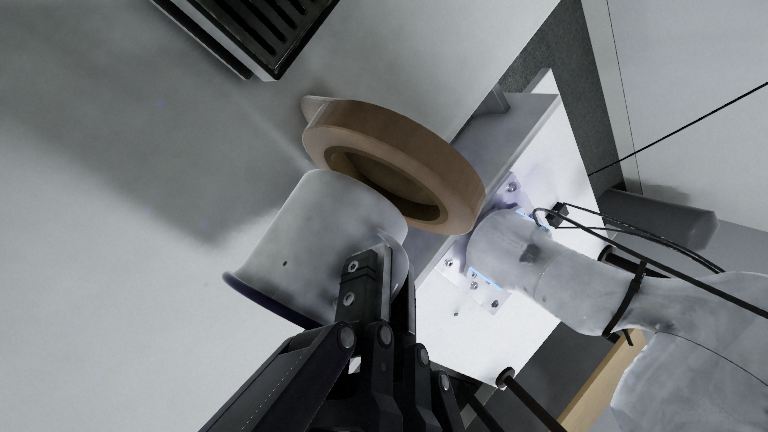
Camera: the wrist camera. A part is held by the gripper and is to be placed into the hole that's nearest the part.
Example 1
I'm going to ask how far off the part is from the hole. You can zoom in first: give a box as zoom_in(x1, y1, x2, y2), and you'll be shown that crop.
zoom_in(280, 110, 520, 350)
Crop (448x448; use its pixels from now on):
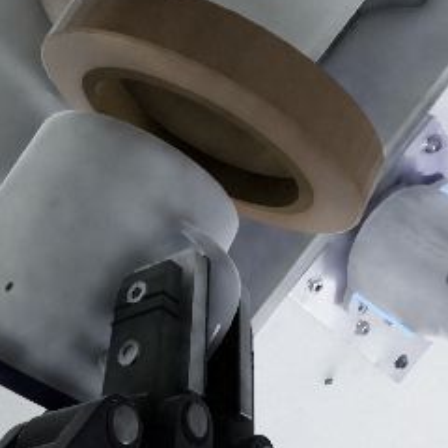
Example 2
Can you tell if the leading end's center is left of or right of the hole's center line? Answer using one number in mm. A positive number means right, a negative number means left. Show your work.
Leading end at [145, 173], hole at [194, 149]
Gap along the axis ≈ 15.0 mm
Pushed straight in, it lands at [164, 139]
Its miss has a component of 30.5 px left
Scale that way ≈ 2.68 px/mm
Offset = 30.5 / 2.68 = 11.4 mm
So: -11.4
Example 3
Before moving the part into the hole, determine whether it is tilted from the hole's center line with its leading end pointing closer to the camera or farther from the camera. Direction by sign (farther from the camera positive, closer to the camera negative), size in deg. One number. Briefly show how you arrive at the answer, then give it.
If it were straight, the part would be seen about 77° from end-on
It's seen about 71° from end-on
Its back end leans 77 - 71 = 6° closer to the camera, so its leading end points farther from the camera
So: 6
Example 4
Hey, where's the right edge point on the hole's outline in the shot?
[291, 204]
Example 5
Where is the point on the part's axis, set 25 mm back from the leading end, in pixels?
[112, 229]
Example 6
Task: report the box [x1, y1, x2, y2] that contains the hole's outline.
[95, 78, 299, 207]
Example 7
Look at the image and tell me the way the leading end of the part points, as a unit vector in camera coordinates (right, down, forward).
[0.44, -0.83, 0.33]
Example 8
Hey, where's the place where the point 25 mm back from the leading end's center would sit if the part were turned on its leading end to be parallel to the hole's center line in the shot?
[112, 231]
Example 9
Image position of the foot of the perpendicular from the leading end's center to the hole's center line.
[175, 183]
